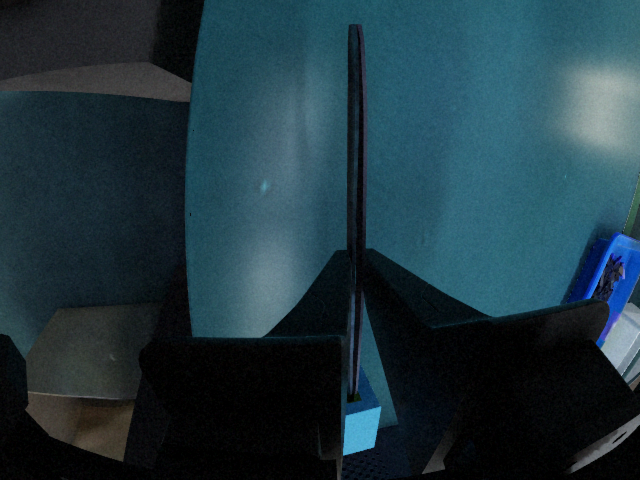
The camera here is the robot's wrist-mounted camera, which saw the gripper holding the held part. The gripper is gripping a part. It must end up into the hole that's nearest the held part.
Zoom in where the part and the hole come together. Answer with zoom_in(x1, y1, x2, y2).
zoom_in(300, 320, 400, 420)
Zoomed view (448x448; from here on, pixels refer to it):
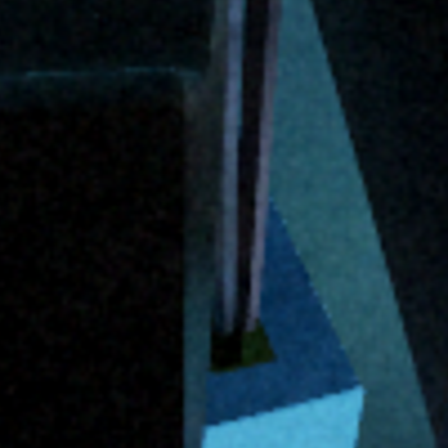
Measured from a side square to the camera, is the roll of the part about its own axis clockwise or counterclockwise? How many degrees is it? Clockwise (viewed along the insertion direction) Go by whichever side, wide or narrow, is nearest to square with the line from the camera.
15° counterclockwise
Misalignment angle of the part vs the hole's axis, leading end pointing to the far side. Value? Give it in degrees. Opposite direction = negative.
5
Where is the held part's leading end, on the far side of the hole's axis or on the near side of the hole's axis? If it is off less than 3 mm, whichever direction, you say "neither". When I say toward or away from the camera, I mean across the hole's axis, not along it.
neither
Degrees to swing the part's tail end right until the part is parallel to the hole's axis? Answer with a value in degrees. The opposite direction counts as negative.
0
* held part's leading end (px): (232, 314)
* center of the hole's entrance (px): (228, 332)
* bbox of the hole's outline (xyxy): [186, 294, 271, 371]
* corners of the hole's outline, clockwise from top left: (186, 308), (245, 294), (271, 356), (210, 371)
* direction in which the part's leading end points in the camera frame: [0.04, 0.87, 0.49]
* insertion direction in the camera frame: [0.04, 0.91, 0.41]
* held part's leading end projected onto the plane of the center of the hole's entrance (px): (231, 327)
